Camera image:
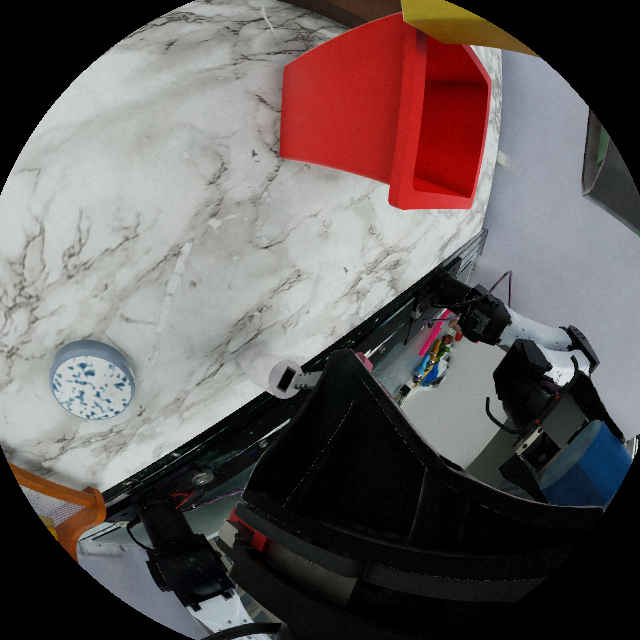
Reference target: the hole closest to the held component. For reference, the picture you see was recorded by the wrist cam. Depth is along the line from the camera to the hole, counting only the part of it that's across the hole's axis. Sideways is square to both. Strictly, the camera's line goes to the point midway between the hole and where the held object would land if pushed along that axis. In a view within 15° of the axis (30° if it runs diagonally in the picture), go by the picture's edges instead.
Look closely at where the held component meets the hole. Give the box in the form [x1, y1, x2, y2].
[240, 320, 340, 420]
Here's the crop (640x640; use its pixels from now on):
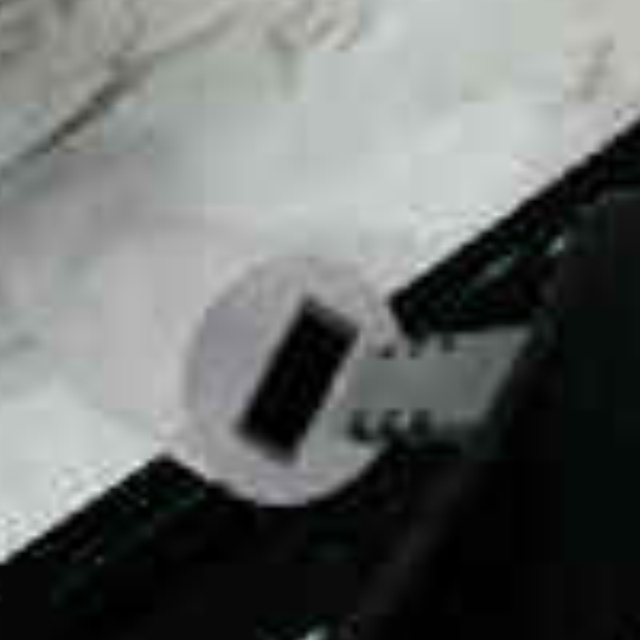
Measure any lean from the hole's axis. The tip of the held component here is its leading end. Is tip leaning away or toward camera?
toward
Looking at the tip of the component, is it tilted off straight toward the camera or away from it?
Toward
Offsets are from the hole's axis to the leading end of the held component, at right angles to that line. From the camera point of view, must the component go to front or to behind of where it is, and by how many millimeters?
To behind, 3.0 mm
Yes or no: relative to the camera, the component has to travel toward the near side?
No
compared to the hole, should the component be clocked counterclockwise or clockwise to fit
counterclockwise
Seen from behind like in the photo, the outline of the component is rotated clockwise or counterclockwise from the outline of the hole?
clockwise
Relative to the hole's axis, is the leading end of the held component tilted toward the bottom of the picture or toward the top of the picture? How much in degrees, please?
Down, 17.3 deg
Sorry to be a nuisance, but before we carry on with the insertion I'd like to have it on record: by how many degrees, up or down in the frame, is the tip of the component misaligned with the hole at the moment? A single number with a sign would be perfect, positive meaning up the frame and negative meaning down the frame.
-17.3°
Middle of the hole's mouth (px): x=297, y=381
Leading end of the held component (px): x=346, y=396
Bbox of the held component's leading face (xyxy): [322, 351, 369, 441]
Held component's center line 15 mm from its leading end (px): x=459, y=386
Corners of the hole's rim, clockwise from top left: x=303, y=307, x=352, y=337, x=292, y=453, x=240, y=426
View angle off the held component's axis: 42.7 deg
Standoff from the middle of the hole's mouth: 14.2 mm
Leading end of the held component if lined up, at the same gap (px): x=368, y=409
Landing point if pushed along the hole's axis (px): x=276, y=368
